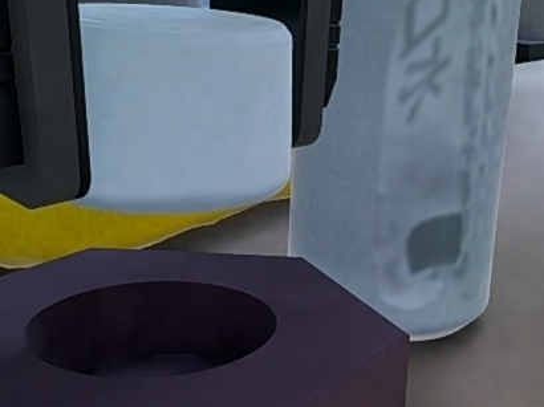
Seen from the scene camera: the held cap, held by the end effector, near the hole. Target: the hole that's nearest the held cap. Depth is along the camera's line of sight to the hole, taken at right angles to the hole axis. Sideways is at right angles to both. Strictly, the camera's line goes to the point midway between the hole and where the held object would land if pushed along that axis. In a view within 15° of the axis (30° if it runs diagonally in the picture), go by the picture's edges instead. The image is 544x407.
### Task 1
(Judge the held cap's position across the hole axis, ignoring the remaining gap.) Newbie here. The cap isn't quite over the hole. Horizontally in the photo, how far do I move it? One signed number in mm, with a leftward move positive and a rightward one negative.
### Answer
+2.7 mm
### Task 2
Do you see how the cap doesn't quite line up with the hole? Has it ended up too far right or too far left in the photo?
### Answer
It's ended up too far right.
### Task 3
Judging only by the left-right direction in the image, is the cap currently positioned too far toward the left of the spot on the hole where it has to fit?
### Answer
No
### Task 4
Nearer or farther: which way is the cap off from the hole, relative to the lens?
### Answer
Farther
